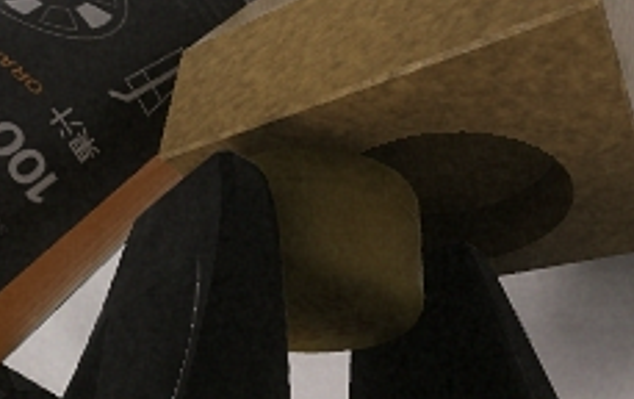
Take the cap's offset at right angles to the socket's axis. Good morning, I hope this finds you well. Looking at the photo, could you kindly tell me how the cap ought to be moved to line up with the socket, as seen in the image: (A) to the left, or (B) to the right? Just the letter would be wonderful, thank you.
B
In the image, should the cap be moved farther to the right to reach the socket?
Yes
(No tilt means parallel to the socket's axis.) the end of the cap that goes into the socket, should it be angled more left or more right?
right
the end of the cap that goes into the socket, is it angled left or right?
left
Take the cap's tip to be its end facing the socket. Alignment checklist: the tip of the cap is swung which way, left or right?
left
